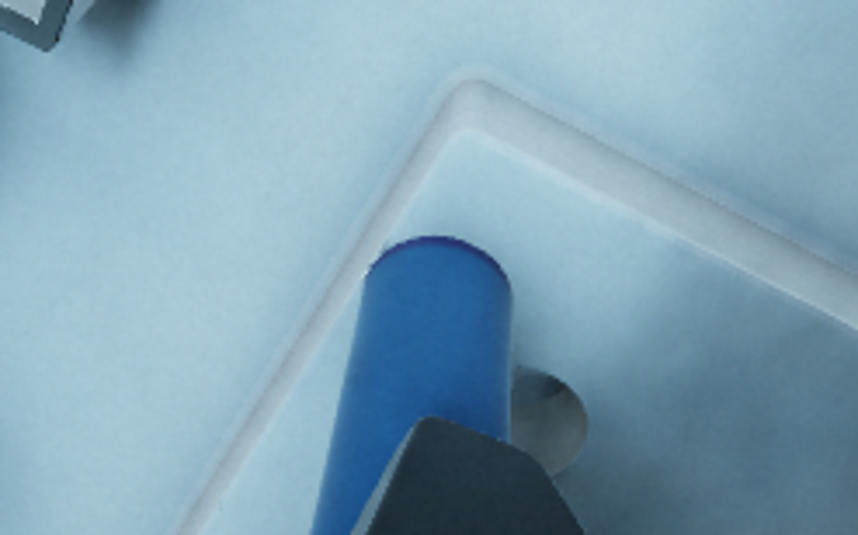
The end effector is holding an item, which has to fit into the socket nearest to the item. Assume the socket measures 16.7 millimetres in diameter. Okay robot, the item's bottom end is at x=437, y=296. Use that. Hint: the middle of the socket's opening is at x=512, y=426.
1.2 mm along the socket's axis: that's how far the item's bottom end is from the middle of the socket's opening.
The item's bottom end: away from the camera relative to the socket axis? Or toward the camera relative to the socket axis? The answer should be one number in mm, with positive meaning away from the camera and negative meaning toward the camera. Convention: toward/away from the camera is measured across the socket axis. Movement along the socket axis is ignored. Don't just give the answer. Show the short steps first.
Leading end at x=437, y=296, socket at x=512, y=426
Gap along the axis ≈ 1.2 mm
Pushed straight in, it lands at x=438, y=290
Its miss has a component of 130.1 px toward the camera
Scale that way ≈ 7.18 px/mm
Offset = 130.1 / 7.18 = 18.1 mm
=> -18.1

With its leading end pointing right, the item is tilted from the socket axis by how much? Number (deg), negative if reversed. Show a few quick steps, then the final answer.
Leading end at x=437, y=296
10 mm back along its center line: x=430, y=355
If it were straight, that would be at x=431, y=354
The difference has a component of 0.6 px left
At about 10.03 px/mm, that's 0.6 / 10.03 = 0.1 mm
Its tail end leans asin(0.1 / 10) = 1° that way, so its leading end points right
=> +1

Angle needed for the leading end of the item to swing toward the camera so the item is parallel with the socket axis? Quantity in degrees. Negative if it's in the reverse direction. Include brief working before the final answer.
If it were straight, the item would be seen about 35° from end-on
It's seen about 36° from end-on
Its tail end leans 36 - 35 = 1° away from the camera, so its leading end points toward the camera
=> -1

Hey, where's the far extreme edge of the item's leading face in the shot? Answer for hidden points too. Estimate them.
x=435, y=355

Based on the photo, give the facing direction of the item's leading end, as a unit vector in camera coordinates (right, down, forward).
[0.11, -0.47, 0.87]
